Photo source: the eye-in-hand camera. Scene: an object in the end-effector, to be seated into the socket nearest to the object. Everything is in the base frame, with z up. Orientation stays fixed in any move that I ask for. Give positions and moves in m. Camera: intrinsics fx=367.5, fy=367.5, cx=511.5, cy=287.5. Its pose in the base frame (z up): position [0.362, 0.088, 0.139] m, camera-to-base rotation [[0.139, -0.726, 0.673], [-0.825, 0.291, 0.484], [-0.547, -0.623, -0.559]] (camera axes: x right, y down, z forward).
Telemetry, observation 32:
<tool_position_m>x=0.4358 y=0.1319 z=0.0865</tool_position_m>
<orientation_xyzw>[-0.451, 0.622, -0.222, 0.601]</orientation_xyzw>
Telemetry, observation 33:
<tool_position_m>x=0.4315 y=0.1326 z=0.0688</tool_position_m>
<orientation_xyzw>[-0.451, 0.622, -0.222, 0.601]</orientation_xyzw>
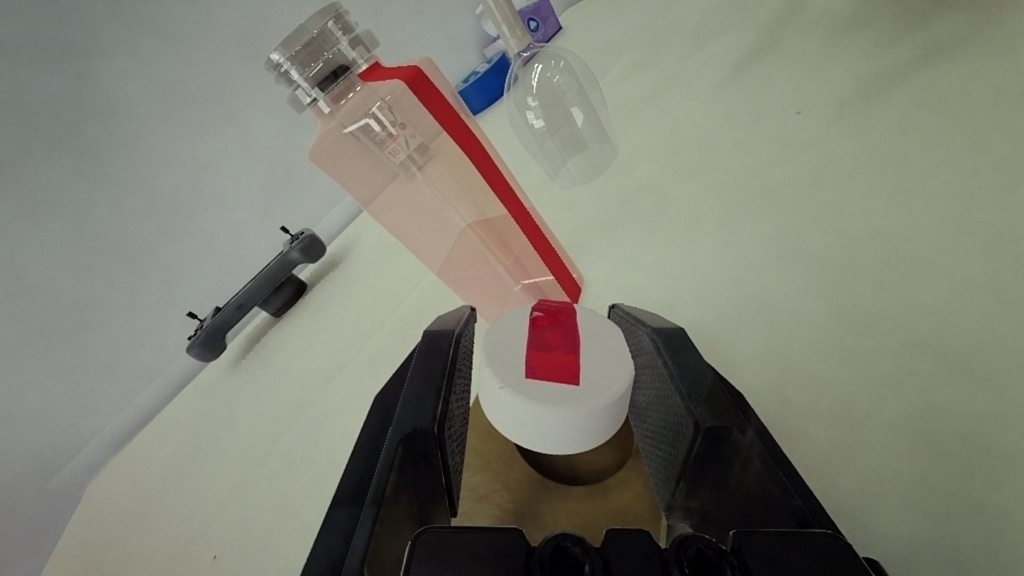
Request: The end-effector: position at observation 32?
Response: x=0.4358 y=0.1319 z=0.0865
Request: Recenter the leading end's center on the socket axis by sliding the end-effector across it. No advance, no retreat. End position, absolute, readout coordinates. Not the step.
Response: x=0.4352 y=0.1274 z=0.0660
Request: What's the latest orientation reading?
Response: [-0.451, 0.622, -0.222, 0.601]
